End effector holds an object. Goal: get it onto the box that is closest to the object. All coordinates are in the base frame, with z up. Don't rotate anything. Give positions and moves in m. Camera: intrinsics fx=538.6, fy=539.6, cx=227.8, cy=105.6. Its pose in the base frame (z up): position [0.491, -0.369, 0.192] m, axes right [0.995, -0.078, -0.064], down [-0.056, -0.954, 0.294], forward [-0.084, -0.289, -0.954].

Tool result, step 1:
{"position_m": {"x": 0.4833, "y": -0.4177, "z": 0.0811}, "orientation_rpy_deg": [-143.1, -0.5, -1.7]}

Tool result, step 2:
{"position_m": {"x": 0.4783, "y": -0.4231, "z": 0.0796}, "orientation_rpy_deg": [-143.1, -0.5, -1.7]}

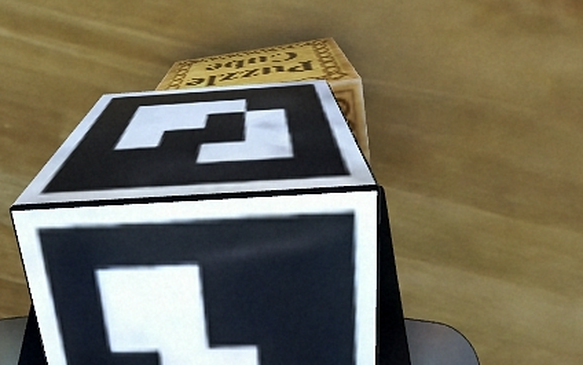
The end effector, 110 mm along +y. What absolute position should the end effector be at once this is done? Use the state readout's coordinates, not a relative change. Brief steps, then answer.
Now at {"x": 0.4783, "y": -0.4231, "z": 0.0796}
Move by {"x": 0.0000, "y": 0.1100, "z": 0.0000}
x: 0.4783 + 0.0000 = 0.4783
y: -0.4231 + 0.1100 = -0.3131
z: 0.0796 + 0.0000 = 0.0796
=> {"x": 0.4783, "y": -0.3131, "z": 0.0796}
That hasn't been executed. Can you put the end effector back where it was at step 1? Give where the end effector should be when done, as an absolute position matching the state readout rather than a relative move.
{"x": 0.4833, "y": -0.4177, "z": 0.0811}
